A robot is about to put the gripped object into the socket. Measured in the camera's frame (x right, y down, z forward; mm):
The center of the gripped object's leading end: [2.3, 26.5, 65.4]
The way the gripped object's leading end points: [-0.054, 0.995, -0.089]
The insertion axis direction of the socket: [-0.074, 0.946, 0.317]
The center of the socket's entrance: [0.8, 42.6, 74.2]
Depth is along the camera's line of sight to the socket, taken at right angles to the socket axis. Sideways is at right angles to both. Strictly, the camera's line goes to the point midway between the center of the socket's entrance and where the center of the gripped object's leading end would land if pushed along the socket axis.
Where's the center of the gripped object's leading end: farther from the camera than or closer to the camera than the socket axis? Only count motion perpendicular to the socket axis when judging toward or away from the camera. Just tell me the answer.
closer
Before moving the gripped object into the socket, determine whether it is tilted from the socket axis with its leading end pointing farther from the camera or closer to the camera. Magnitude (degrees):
closer, 23°
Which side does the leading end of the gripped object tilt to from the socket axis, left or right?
right
